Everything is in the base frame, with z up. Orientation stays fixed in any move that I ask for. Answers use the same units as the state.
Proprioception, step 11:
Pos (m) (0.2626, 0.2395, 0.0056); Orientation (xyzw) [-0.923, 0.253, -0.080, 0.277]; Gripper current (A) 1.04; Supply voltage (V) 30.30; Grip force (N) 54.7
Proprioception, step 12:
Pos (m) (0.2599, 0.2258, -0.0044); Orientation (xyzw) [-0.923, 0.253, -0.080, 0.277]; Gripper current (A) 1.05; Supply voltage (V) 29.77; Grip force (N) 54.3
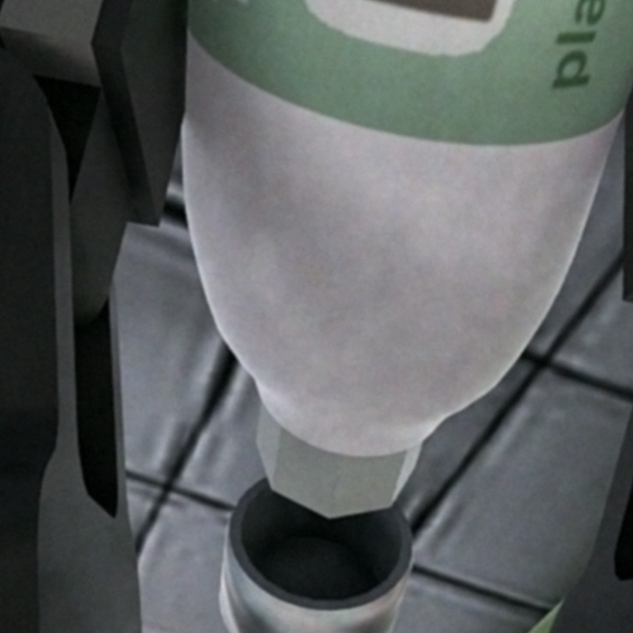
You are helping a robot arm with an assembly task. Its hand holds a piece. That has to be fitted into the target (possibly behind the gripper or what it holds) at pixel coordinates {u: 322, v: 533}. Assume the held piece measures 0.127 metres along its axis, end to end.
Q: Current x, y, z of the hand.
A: (0.2599, 0.2258, -0.0044)
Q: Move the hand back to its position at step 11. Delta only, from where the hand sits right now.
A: (0.0027, 0.0137, 0.0100)
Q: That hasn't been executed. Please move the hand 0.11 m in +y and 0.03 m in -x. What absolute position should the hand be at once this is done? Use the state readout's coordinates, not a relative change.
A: (0.2299, 0.3358, -0.0044)
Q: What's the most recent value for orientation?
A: [-0.923, 0.253, -0.080, 0.277]
